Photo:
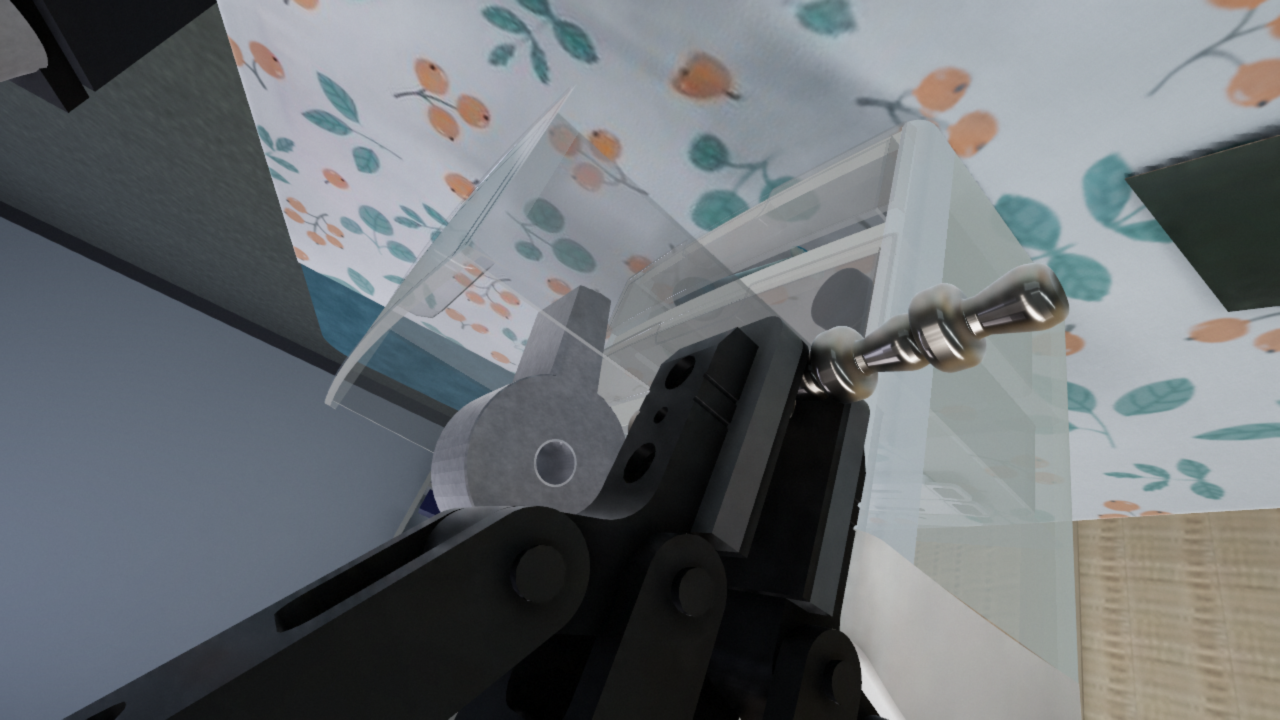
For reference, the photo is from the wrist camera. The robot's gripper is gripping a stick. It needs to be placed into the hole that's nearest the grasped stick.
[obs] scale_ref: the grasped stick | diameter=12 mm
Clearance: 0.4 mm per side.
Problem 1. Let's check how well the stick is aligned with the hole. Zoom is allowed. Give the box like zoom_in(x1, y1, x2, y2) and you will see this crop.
zoom_in(480, 370, 700, 590)
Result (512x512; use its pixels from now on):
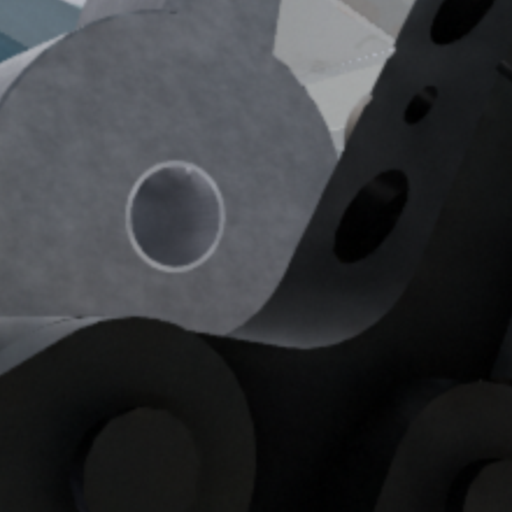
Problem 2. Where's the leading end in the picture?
[385, 152]
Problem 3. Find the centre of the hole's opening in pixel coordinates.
[176, 216]
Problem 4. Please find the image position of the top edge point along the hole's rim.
[170, 166]
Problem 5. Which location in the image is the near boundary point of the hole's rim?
[130, 223]
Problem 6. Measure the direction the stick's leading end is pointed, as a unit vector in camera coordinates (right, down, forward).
[-0.62, 0.32, 0.72]
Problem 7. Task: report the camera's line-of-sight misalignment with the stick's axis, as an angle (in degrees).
41°
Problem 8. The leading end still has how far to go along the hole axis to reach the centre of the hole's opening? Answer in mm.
49.8 mm
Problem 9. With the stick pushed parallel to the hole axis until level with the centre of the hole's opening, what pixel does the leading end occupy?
[156, 190]
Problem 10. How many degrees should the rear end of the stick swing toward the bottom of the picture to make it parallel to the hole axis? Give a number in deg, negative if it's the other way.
7
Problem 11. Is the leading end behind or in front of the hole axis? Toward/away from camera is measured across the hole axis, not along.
in front
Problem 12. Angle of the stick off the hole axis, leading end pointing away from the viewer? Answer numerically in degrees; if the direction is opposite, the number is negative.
-4
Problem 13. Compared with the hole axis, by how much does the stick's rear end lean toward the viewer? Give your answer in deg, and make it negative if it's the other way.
-4
